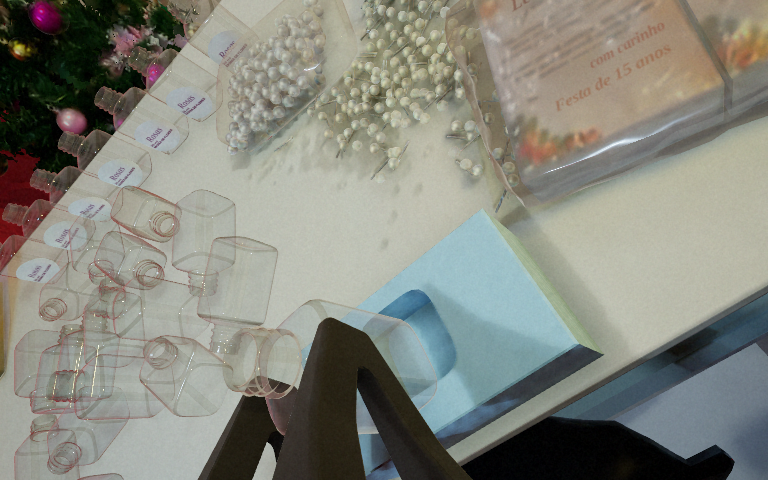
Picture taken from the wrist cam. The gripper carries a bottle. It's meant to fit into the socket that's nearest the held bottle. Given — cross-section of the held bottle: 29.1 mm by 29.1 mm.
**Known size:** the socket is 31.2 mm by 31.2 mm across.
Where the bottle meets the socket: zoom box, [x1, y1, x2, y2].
[140, 120, 500, 480]
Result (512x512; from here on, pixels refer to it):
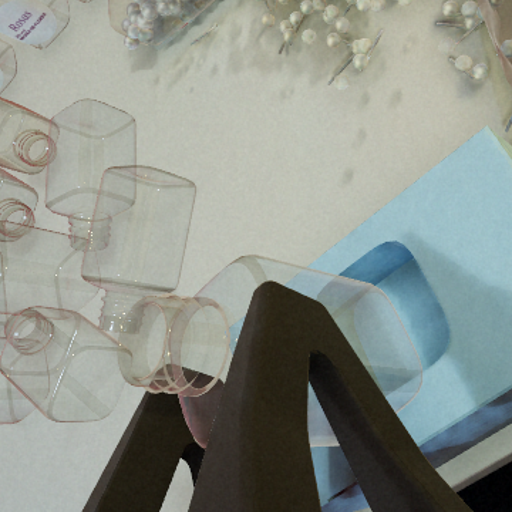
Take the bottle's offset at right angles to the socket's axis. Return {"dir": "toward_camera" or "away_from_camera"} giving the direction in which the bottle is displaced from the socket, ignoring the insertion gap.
{"dir": "away_from_camera"}
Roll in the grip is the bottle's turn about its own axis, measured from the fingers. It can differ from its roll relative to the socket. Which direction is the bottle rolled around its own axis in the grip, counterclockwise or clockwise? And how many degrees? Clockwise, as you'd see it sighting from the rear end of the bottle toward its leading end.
3° counterclockwise
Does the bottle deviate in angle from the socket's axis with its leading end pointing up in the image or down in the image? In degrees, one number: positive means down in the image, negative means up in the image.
0
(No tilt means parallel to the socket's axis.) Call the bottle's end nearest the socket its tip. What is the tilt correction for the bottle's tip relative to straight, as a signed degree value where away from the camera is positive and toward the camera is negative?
+5°
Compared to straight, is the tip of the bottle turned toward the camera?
Yes
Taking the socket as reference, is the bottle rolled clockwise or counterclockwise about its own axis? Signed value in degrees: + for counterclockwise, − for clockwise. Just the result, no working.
2
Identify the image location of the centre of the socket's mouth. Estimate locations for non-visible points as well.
(377, 320)
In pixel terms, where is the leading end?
(364, 363)
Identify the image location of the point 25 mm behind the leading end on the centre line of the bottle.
(288, 355)
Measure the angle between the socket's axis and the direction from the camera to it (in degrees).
32
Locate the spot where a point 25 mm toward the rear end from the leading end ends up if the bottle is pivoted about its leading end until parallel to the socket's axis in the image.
(296, 357)
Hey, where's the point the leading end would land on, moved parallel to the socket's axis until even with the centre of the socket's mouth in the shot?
(367, 363)
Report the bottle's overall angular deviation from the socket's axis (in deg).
5
